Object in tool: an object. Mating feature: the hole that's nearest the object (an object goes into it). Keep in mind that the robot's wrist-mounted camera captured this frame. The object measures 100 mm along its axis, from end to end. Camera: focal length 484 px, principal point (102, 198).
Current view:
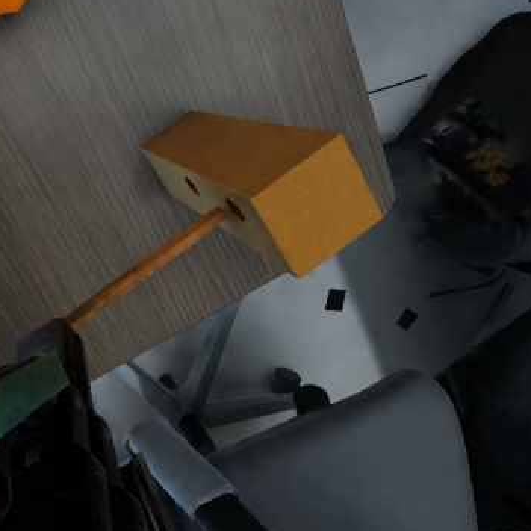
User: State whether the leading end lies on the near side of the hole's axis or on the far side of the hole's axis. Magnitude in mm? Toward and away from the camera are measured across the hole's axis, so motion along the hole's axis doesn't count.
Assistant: Can't tell exactly from this view: probably between 1 mm to the near side and 10 mm to the far side. I'd look again from closer, or from another side.
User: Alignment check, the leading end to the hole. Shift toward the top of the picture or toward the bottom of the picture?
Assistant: Down
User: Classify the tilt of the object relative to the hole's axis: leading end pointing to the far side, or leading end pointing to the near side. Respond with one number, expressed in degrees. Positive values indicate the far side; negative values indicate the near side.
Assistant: 3.4
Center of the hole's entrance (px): (235, 209)
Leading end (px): (223, 211)
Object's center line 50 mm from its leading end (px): (123, 285)
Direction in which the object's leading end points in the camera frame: [0.81, -0.58, 0.08]
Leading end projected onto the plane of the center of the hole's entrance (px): (229, 206)
